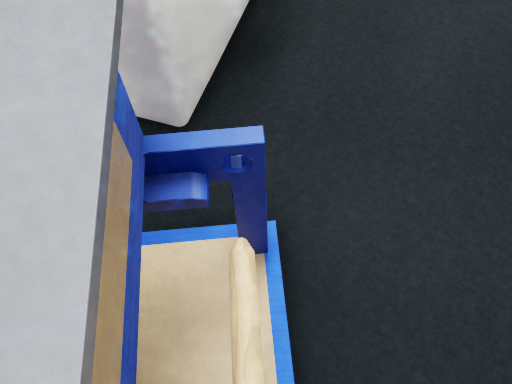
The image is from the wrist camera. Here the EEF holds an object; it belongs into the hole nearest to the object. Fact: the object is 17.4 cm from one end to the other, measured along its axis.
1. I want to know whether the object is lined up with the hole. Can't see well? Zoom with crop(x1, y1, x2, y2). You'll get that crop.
crop(100, 70, 350, 320)
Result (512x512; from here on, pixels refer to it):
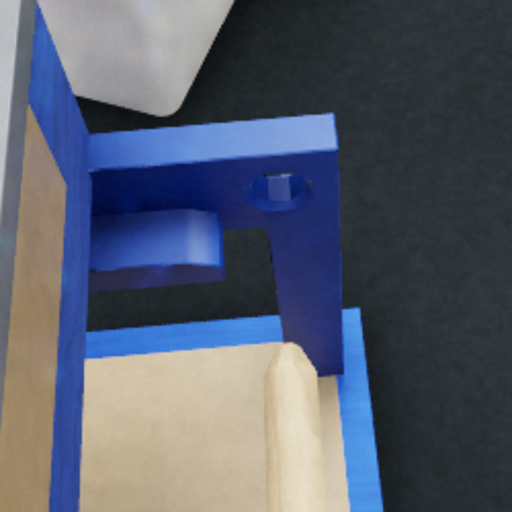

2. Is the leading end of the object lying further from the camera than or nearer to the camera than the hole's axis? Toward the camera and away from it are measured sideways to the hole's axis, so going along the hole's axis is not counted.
Nearer

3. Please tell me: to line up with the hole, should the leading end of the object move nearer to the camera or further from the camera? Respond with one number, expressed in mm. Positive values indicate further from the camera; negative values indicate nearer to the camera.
6.2

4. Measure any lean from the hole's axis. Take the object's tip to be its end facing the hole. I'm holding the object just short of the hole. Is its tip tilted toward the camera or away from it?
Away from the camera.

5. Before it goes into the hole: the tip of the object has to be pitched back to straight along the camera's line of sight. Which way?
Toward the lens

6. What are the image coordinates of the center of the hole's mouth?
(278, 191)

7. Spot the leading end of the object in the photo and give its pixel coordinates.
(288, 348)

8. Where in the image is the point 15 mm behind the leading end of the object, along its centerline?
(293, 429)

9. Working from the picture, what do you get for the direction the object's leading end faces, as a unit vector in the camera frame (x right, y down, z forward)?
[-0.06, -0.71, 0.70]

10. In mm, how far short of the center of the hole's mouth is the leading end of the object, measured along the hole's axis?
33.2 mm

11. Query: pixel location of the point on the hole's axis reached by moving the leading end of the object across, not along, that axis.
(291, 364)

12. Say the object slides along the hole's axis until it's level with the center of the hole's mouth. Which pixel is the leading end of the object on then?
(275, 172)
